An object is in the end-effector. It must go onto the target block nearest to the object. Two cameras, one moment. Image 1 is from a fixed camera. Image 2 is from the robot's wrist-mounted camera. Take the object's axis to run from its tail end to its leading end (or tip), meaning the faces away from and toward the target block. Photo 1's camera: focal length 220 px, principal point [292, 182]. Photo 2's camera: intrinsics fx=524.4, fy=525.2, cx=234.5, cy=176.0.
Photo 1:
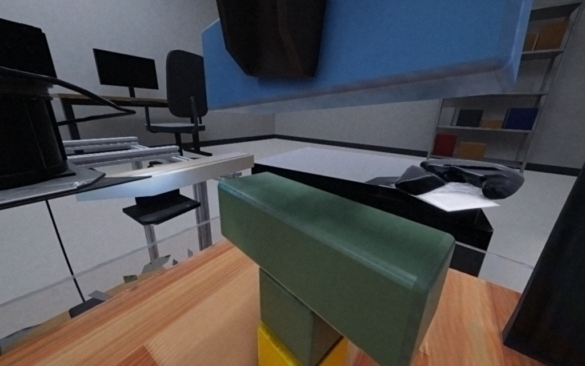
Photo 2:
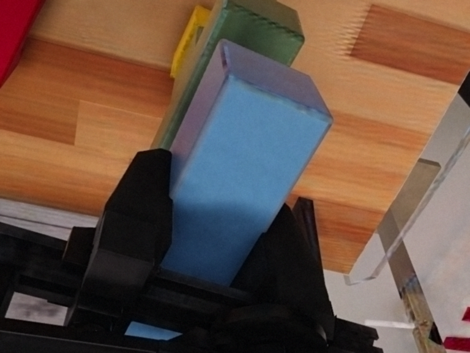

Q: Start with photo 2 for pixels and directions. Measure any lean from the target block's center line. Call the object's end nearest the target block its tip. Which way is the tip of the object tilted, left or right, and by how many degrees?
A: Left, 4 degrees
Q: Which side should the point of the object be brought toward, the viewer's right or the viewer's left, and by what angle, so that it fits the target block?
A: The viewer's right, 4°
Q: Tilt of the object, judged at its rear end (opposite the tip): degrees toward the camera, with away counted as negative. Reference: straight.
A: 4°
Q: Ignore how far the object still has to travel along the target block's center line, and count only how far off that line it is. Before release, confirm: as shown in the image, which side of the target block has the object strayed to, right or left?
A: Left
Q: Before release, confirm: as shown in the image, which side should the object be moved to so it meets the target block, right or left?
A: Right
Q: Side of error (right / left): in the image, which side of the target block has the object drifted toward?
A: Left
